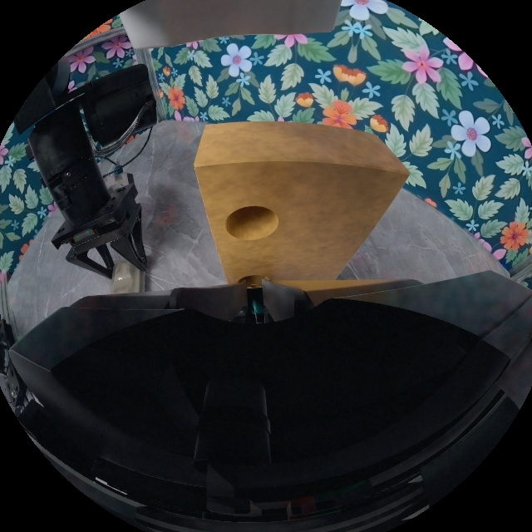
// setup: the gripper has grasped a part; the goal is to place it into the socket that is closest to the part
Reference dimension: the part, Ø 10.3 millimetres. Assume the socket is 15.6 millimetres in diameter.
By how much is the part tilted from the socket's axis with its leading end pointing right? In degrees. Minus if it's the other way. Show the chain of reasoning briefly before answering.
Leading end at (254, 284)
10 mm back along its center line: (255, 305)
If it were straight, that would be at (256, 304)
The difference has a component of 0.4 px left
At about 2.16 px/mm, that's 0.4 / 2.16 = 0.2 mm
Its rear end leans asin(0.2 / 10) = 1° that way, so its leading end points right
Answer: 1
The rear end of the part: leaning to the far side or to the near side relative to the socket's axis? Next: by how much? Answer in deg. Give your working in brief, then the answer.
If it were straight, the part would be seen about 68° from end-on
It's seen about 94° from end-on
Its rear end leans 94 - 68 = 26° to the far side, so its leading end points to the near side
Answer: far side, 26°
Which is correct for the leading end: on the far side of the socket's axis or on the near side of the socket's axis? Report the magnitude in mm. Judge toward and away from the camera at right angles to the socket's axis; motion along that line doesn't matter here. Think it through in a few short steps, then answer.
Leading end at (254, 284), socket at (253, 282)
Gap along the axis ≈ 1.5 mm
Pushed straight in, it lands at (253, 281)
Its miss has a component of 0.5 px to the near side
Scale that way ≈ 0.83 px/mm
Offset = 0.5 / 0.83 = 0.6 mm
Answer: near side, 0.6 mm
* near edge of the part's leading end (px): (254, 285)
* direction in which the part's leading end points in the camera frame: [-0.07, -1.00, 0.02]
